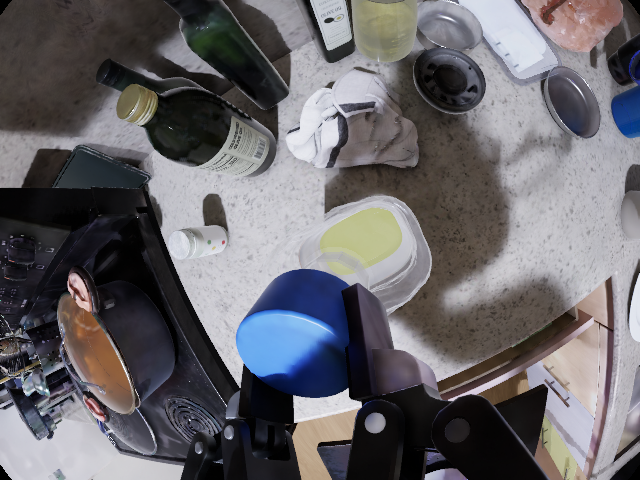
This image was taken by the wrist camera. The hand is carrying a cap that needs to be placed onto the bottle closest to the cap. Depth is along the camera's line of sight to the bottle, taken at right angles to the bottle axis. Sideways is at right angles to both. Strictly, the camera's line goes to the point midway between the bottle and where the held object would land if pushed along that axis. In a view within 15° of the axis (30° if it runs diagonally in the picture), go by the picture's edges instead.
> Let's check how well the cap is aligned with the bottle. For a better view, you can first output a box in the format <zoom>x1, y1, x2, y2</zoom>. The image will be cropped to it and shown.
<zoom>240, 250, 410, 420</zoom>
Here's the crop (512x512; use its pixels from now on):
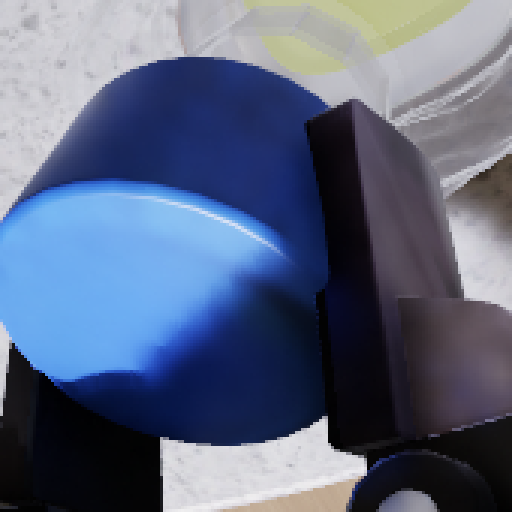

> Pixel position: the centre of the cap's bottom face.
[221, 192]

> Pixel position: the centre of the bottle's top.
[267, 143]

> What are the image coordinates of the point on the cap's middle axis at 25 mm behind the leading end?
[166, 330]

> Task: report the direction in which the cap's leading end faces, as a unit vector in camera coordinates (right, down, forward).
[0.22, -0.38, 0.90]

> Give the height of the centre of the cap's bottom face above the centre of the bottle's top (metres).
0.0172 m

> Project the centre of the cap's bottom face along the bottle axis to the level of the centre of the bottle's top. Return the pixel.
[247, 151]

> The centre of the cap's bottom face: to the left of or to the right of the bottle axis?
Left

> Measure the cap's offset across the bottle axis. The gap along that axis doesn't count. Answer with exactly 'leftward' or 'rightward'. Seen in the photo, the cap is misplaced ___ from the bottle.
leftward

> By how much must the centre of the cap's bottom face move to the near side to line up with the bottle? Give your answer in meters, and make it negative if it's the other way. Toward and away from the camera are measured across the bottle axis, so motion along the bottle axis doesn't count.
+0.0028

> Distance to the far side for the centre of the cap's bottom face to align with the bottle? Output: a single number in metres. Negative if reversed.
-0.0028

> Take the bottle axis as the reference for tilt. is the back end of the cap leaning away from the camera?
yes

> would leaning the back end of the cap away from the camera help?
no
